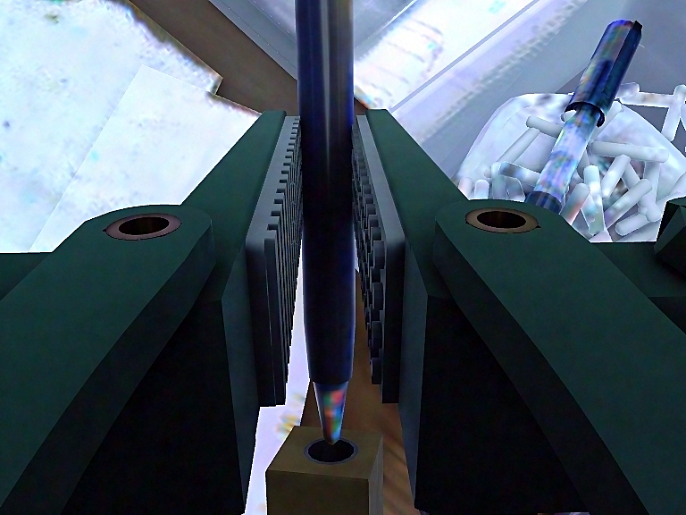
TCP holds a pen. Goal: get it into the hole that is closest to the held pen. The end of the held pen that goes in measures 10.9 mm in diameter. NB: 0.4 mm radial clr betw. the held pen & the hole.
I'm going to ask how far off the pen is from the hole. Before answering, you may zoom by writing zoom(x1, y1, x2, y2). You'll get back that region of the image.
zoom(220, 300, 420, 500)
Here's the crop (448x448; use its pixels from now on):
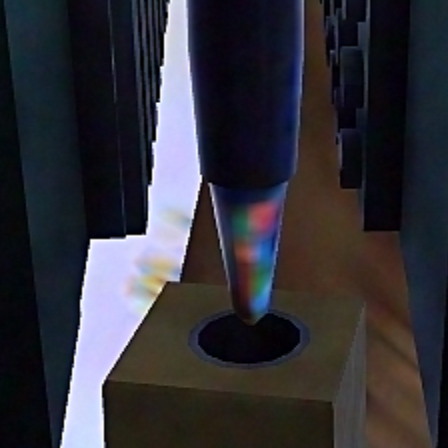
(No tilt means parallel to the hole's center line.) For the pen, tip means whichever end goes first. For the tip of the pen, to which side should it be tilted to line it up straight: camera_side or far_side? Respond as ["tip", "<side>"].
["tip", "camera_side"]
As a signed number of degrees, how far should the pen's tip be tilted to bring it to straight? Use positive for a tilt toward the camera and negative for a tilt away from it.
+4°
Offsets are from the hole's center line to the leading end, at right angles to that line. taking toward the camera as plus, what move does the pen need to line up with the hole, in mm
-2 mm
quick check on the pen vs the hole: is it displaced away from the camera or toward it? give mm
toward the camera, 2 mm
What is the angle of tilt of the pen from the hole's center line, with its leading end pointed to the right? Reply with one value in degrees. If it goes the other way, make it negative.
0
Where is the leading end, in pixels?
(250, 323)
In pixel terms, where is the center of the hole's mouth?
(249, 336)
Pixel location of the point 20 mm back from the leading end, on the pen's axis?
(247, 154)
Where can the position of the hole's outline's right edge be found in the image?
(301, 335)
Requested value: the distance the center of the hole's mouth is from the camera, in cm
15.0 cm
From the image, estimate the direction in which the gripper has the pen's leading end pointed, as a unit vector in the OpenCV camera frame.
[0.01, 0.97, 0.24]
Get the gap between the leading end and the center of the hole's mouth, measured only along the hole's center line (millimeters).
3
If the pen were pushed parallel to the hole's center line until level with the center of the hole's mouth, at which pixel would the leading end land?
(251, 344)
